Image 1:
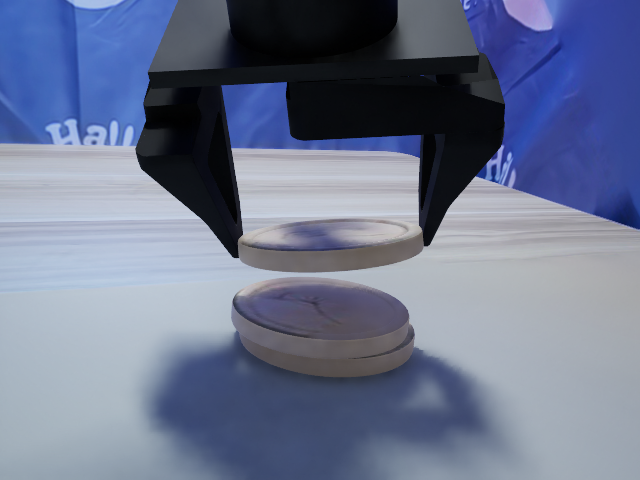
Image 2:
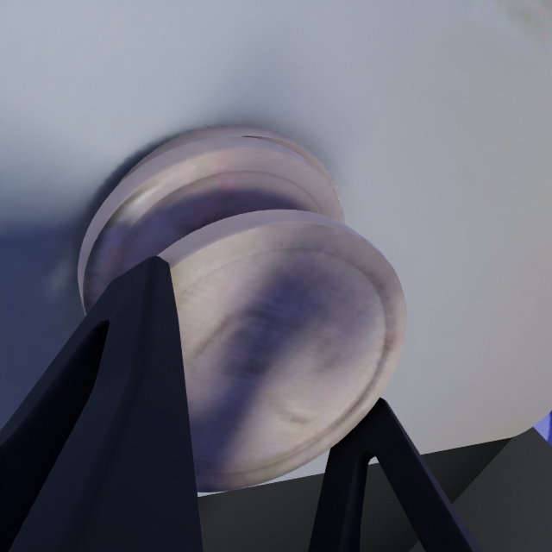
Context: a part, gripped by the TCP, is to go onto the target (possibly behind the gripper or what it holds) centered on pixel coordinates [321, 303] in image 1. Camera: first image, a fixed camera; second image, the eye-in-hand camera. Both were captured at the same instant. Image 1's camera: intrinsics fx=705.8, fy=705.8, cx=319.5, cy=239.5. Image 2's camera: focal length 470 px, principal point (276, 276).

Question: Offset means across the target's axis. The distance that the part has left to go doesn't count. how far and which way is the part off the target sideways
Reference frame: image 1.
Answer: 2 mm right
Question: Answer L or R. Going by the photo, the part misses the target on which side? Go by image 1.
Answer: R
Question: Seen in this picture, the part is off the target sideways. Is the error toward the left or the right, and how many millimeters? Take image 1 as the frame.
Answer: Toward the right, 2 mm
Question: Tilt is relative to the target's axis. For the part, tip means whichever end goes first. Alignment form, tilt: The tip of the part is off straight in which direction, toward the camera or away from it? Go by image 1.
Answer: The tip is off straight by 4.6° toward the camera.
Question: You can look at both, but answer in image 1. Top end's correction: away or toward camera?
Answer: toward
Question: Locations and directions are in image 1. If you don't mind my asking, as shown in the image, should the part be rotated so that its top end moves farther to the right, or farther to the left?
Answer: Its top end should move 8.2° farther to the right.
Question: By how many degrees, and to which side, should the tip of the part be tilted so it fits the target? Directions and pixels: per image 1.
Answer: 8.2° to the left
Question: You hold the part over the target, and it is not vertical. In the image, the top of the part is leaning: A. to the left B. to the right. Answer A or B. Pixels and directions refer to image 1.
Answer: A
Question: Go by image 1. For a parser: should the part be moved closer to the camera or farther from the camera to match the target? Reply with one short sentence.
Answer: It should be moved farther from the camera.
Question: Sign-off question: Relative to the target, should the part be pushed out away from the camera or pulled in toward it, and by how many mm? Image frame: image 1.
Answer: Out away from the camera, 4 mm
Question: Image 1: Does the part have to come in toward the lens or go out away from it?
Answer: out
